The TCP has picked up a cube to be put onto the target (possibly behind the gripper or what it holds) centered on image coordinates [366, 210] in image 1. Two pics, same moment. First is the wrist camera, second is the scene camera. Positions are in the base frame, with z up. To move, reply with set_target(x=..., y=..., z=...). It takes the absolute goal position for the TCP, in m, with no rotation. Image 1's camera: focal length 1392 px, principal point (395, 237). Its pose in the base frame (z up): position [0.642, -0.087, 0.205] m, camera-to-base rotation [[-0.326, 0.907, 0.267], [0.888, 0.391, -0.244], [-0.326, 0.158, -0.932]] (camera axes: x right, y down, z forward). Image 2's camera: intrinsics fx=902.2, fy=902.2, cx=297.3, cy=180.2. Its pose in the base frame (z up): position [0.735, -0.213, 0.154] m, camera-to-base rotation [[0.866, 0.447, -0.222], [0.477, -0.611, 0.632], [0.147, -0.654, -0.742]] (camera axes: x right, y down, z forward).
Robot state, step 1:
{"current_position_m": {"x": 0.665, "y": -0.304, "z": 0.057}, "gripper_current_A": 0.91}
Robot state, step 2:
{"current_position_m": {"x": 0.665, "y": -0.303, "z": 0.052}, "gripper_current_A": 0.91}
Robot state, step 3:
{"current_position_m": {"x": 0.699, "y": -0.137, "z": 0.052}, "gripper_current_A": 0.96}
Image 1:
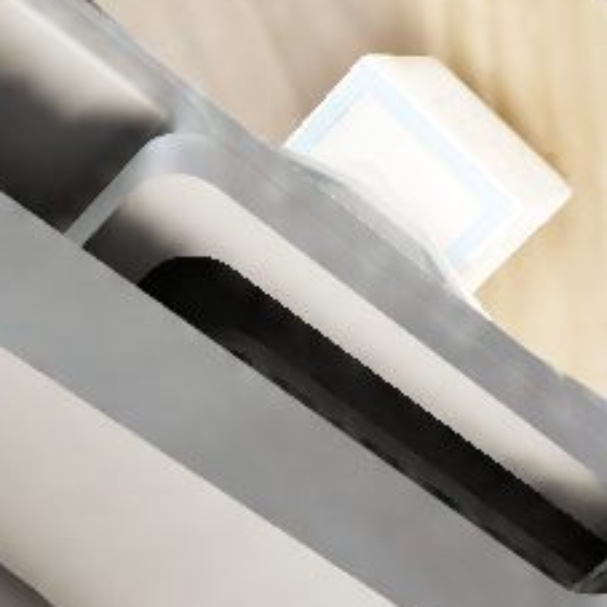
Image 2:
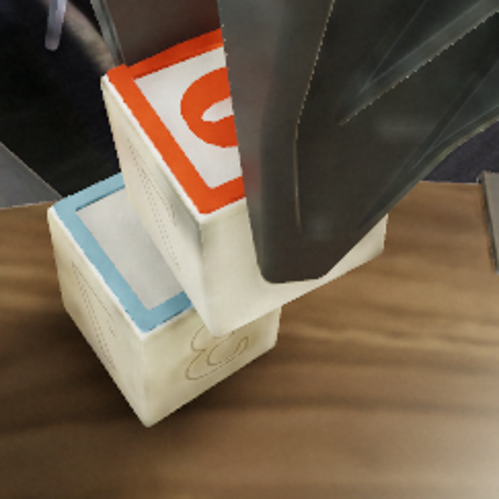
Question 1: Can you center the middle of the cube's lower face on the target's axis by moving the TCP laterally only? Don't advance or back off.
set_target(x=0.686, y=-0.142, z=0.052)
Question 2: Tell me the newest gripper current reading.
0.96 A
